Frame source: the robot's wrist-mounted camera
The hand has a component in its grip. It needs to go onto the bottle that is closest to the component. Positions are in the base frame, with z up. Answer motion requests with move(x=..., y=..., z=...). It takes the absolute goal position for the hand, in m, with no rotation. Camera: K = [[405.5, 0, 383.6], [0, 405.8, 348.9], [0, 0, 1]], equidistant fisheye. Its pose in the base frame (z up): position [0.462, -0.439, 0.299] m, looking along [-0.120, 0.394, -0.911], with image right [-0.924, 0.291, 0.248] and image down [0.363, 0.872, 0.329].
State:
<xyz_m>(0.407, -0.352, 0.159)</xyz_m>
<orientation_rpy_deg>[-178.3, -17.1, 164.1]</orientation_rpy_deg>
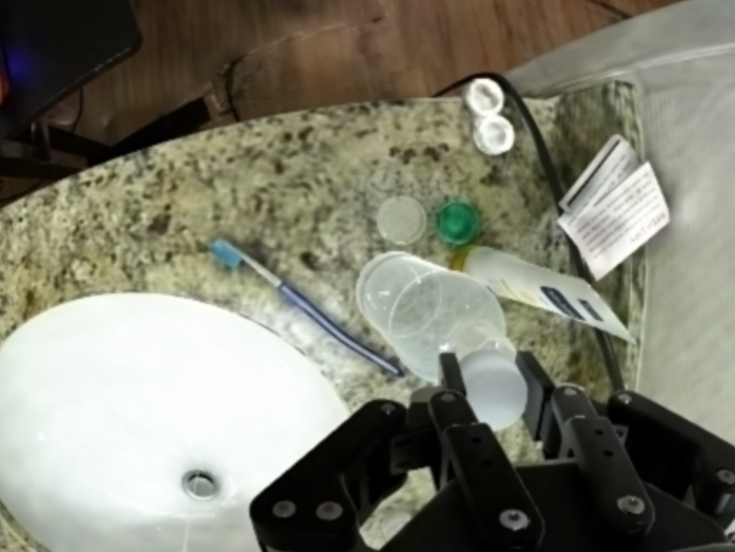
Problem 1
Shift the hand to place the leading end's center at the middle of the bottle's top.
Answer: move(x=0.400, y=-0.356, z=0.155)
